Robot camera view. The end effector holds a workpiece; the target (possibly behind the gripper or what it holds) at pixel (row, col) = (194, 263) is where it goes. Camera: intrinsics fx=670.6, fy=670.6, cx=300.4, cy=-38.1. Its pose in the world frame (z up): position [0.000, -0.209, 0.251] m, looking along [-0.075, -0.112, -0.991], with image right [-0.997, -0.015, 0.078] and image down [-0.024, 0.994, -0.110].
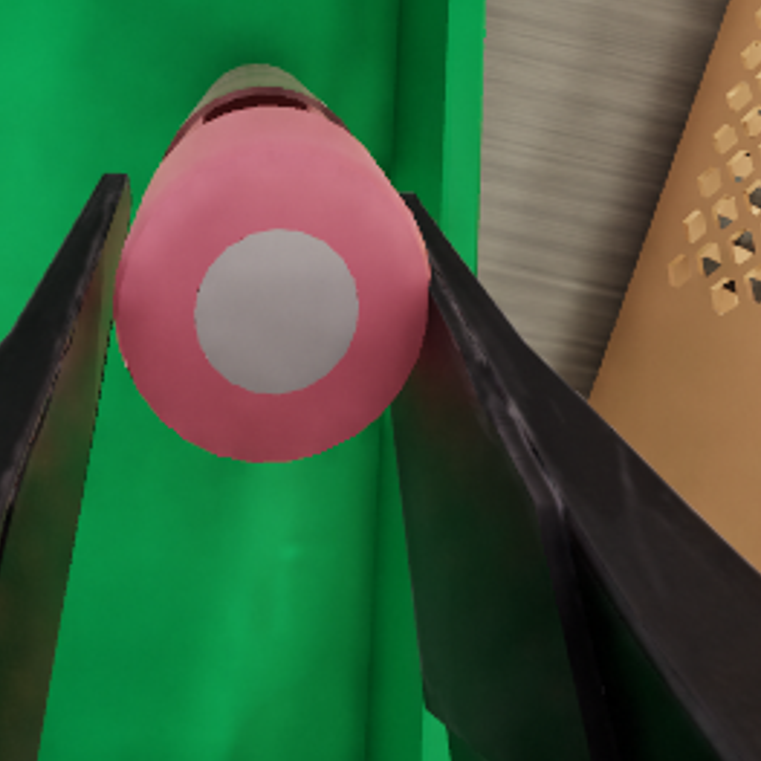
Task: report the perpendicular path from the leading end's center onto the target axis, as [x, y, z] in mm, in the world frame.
[0.5, -3.4, 0.0]
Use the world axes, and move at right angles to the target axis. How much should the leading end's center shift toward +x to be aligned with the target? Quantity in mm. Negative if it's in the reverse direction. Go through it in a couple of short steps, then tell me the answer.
Move to the right ≈ -0.5 mm, along [-1.00, -0.02, 0.00]
Move toward the bottom of the picture ≈ -3.4 mm, along [-0.02, 1.00, 0.00]
x: -0.5 × -1.0 + -3.4 × -0.02 = 0.6 mm
So: 0.6
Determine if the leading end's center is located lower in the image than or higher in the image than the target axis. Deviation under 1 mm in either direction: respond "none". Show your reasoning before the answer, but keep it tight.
Leading end at (268, 236), target at (263, 194)
Gap along the axis ≈ 15.2 mm
Pushed straight on, it lands at (266, 213)
Its miss has a component of 18.4 px toward the bottom of the picture
Scale that way ≈ 5.35 px/mm
Offset = 18.4 / 5.35 = 3.4 mm
So: lower
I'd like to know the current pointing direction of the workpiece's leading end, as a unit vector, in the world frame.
[0.02, -0.10, -0.99]
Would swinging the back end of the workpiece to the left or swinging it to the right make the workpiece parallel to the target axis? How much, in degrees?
left, 1°
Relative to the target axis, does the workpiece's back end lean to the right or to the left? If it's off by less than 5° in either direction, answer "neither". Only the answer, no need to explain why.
neither
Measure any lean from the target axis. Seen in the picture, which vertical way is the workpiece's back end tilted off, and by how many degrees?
Down, 6°
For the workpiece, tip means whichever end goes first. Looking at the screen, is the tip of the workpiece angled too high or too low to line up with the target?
Too high
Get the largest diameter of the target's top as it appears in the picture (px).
223 px
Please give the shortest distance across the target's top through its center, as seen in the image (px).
211 px
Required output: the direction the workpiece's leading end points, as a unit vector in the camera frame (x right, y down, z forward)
[-0.10, 0.01, 1.00]
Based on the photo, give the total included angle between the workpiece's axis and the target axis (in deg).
6°
